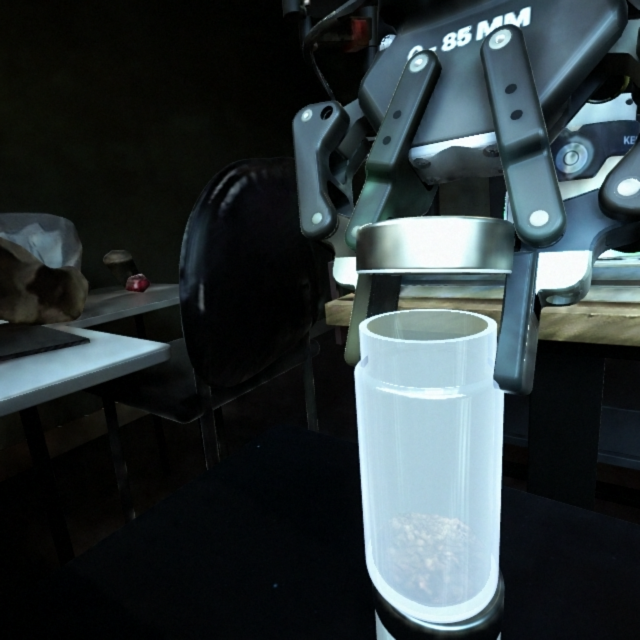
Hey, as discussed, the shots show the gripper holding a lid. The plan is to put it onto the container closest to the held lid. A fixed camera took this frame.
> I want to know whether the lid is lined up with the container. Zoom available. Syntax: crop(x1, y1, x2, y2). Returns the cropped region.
crop(310, 150, 540, 380)
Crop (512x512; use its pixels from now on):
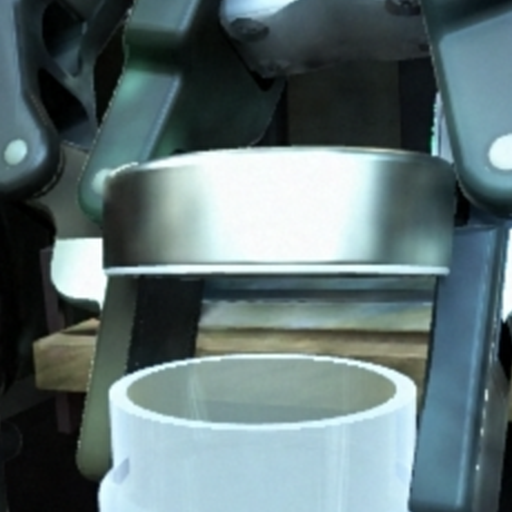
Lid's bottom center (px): (267,276)
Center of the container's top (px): (256,385)
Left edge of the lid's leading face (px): (104,276)
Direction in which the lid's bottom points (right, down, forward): [0.00, 1.00, 0.09]
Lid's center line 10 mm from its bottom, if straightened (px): (266,199)
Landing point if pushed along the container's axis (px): (269,374)

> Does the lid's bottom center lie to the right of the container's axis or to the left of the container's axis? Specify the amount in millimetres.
2 mm right

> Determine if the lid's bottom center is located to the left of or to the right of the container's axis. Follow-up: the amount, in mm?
2 mm right

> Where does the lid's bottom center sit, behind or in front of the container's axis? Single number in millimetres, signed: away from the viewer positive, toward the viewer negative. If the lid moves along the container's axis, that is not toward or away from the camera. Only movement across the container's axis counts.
6

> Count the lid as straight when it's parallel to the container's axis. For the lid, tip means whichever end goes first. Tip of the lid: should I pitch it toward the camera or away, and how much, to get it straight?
Away, 9°

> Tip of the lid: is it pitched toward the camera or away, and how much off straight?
Toward, 9°

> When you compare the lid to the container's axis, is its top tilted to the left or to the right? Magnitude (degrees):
3° right

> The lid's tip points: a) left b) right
a
